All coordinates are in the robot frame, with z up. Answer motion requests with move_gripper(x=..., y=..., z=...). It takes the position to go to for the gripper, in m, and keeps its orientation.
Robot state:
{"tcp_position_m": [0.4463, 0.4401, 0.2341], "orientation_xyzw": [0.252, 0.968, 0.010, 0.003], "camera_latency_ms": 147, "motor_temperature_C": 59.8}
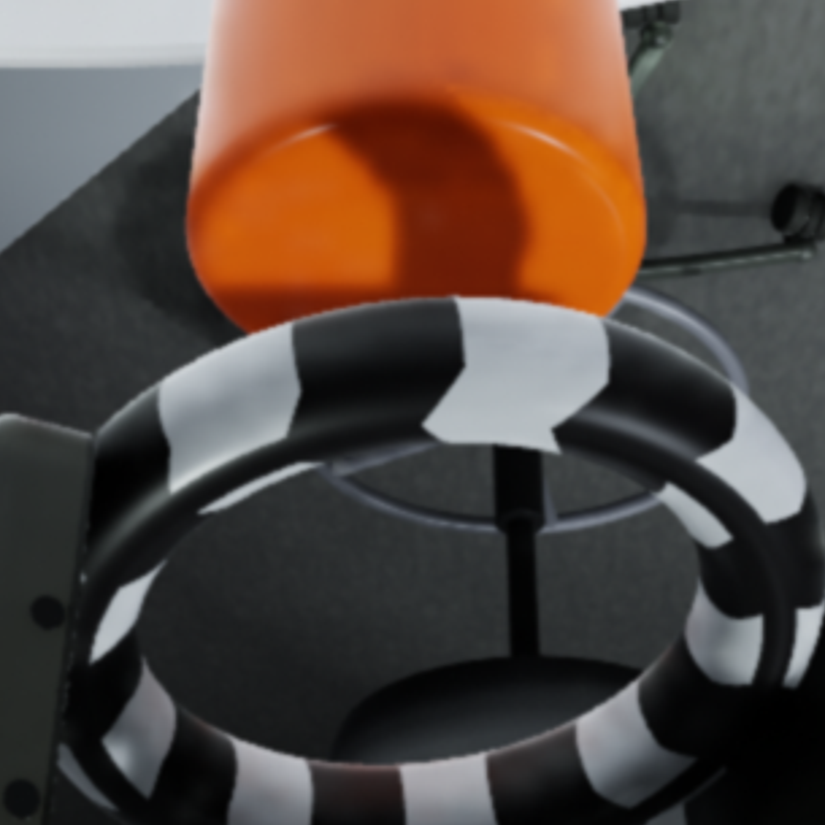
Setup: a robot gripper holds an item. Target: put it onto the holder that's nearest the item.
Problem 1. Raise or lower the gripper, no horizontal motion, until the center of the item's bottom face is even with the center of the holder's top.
move_gripper(x=0.4463, y=0.4401, z=0.2047)
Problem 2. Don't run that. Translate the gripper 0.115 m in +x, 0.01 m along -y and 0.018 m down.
move_gripper(x=0.5613, y=0.4301, z=0.2161)
